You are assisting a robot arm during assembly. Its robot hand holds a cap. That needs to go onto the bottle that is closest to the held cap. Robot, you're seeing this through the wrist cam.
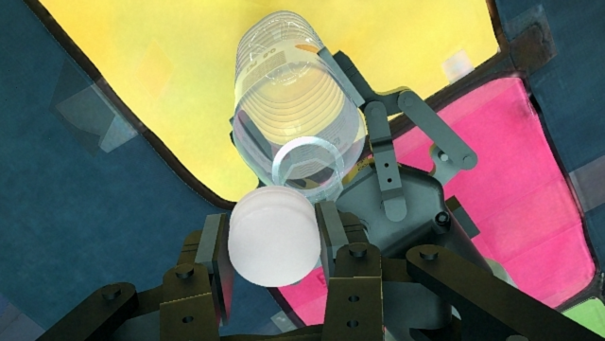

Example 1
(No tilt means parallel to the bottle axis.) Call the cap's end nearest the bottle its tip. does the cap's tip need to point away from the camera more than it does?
no
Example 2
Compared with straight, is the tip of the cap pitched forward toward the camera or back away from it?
The tip is pitched back away from the camera.
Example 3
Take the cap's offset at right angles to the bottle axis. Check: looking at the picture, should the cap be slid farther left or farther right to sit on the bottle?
Farther right
